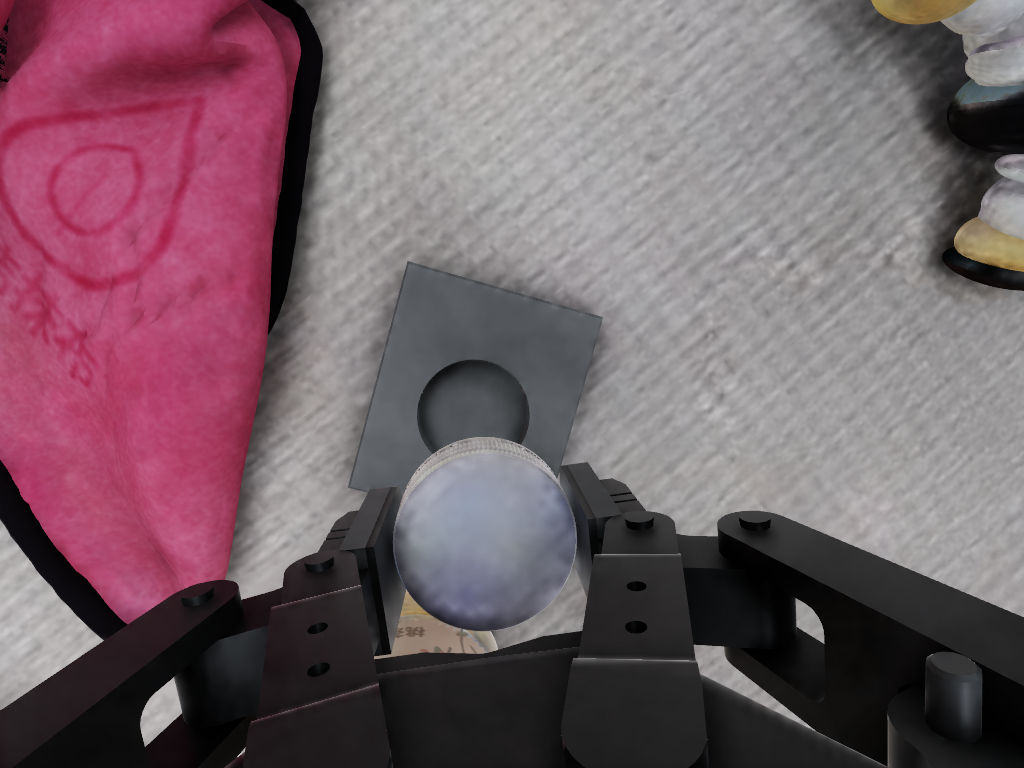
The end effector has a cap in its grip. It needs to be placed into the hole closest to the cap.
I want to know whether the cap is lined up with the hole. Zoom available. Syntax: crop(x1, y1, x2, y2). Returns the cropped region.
crop(310, 240, 700, 630)
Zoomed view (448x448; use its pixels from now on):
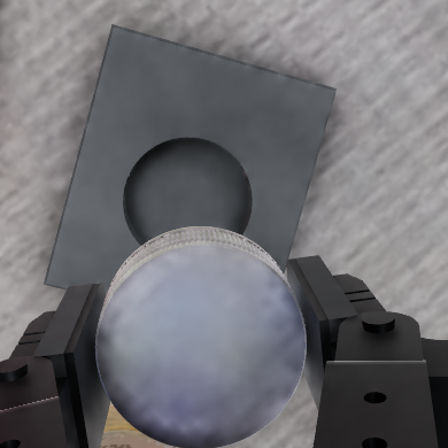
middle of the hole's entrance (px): (188, 201)
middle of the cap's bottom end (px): (199, 320)
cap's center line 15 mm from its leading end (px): (201, 344)
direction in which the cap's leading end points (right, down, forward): [-0.07, -0.07, 0.99]

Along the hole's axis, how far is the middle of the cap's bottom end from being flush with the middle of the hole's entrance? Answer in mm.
Unclear from nearly end-on: roughly 62 to 86 mm. A side view would help.
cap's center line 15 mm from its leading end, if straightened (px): (203, 345)
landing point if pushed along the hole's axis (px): (190, 246)
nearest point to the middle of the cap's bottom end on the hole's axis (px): (196, 253)

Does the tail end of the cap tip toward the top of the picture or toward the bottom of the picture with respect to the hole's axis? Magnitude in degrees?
up, 0.7 degrees

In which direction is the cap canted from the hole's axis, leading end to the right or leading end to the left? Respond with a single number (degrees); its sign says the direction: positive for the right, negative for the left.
0.8

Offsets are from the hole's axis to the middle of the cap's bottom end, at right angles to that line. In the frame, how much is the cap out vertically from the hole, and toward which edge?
14.2 mm, toward the bottom edge
